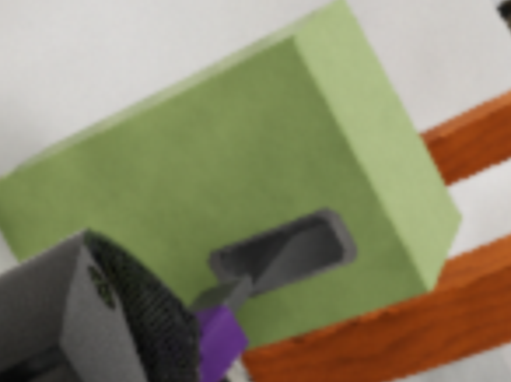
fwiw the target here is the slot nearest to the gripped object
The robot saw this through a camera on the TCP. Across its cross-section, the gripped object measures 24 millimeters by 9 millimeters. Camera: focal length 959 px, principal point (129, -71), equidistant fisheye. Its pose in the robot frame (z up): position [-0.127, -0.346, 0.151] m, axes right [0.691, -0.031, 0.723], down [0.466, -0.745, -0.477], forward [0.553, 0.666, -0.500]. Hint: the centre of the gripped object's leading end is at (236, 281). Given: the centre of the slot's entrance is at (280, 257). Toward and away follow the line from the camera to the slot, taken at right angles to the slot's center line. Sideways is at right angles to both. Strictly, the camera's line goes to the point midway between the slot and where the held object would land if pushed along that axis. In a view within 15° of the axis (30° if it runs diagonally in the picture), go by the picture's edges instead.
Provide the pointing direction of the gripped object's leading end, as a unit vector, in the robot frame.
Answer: [0.70, 0.71, 0.08]
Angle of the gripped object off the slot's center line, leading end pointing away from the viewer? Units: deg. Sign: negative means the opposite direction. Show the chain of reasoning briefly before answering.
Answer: Leading end at (236, 281)
10 mm back along its center line: (211, 310)
If it were straight, that would be at (213, 307)
The difference has a component of 3.7 px away from the viewer
At about 4.31 px/mm, that's 3.7 / 4.31 = 0.9 mm
Its back end leans asin(0.9 / 10) = 5° that way, so its leading end points toward the viewer
Final answer: -5
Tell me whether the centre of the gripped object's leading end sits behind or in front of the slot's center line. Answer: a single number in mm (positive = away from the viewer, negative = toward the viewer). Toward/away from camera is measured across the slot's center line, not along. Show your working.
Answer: Leading end at (236, 281), slot at (280, 257)
Gap along the axis ≈ 2.3 mm
Pushed straight in, it lands at (240, 275)
Its miss has a component of 39.0 px away from the viewer
Scale that way ≈ 4.37 px/mm
Offset = 39.0 / 4.37 = 8.9 mm
Final answer: 8.9
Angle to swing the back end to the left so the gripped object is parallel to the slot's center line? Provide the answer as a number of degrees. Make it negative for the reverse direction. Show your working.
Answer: Leading end at (236, 281)
10 mm back along its center line: (211, 310)
If it were straight, that would be at (213, 307)
The difference has a component of 0.0 px to the left
At about 5.58 px/mm, that's 0.0 / 5.58 = 0.0 mm
Its back end leans asin(0.0 / 10) = 0° that way
Final answer: 0
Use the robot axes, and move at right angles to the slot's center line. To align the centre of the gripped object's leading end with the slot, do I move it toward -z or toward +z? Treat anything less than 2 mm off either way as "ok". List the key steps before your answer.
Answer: Move to the right ≈ 3.5 mm, along [0.61, -0.66, 0.44]
Move away from the viewer ≈ -8.9 mm, along [0.30, -0.32, -0.90]
z: 3.5 × 0.44 + -8.9 × -0.9 = 9.6 mm
Final answer: +z
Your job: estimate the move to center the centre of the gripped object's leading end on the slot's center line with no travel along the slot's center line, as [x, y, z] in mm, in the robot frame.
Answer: [-0.5, 0.5, 9.6]
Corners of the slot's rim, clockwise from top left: (215, 254), (324, 213), (349, 258), (239, 296)
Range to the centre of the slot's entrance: 17.8 cm
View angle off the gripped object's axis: 43°
